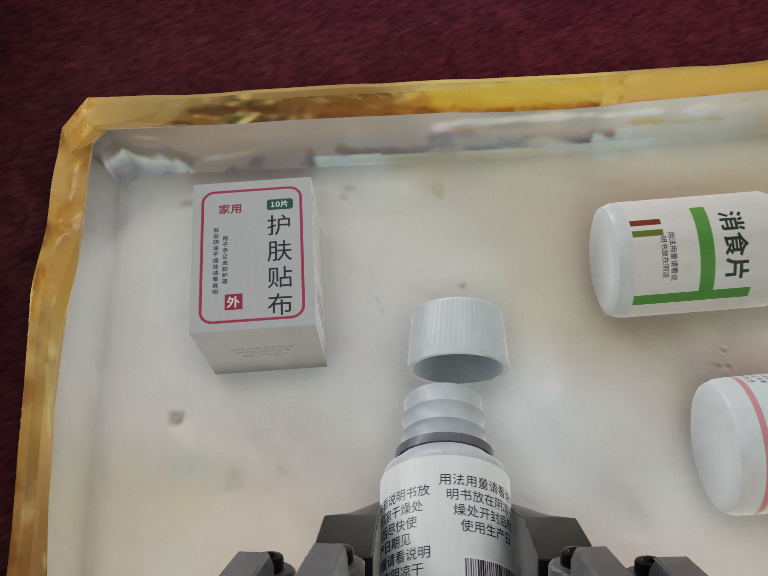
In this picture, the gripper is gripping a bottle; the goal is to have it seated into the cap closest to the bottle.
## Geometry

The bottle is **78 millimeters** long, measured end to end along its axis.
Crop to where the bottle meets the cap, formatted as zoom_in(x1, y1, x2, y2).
zoom_in(260, 216, 620, 576)
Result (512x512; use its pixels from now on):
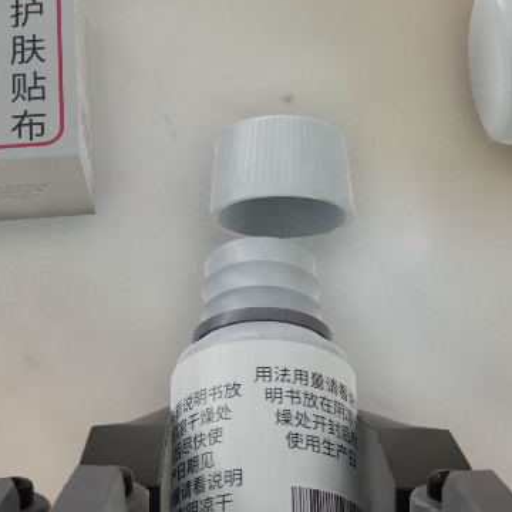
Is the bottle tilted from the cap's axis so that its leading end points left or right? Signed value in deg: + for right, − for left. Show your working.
Leading end at x=259, y=266
30 mm back along its center line: x=263, y=411
If it were straight, that would be at x=261, y=423
The difference has a component of 2.6 px right
At about 5.53 px/mm, that's 2.6 / 5.53 = 0.5 mm
Its back end leans asin(0.5 / 30) = 1° that way, so its leading end points left
Final answer: -1
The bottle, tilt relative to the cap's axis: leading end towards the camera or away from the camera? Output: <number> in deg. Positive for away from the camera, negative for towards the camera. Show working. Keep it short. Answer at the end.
If it were straight, the bottle would be seen about 73° from end-on
It's seen about 59° from end-on
Its back end leans 73 - 59 = 14° towards the camera, so its leading end points away from the camera
Final answer: 14
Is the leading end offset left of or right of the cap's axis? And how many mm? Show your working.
Leading end at x=259, y=266, cap at x=281, y=218
Gap along the axis ≈ 9.7 mm
Pushed straight in, it lands at x=259, y=218
Its miss has a component of 22.3 px left
Scale that way ≈ 5.09 px/mm
Offset = 22.3 / 5.09 = 4.4 mm
Final answer: 4.4 mm left
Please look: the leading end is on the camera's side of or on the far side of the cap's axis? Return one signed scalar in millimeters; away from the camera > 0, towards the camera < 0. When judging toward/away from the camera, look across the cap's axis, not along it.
0.0
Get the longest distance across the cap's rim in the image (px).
130
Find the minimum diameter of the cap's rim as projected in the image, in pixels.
42
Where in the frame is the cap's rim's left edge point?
x=216, y=218
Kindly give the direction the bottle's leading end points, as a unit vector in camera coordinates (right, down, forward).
[0.02, -0.79, 0.62]
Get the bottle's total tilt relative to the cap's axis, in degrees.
14
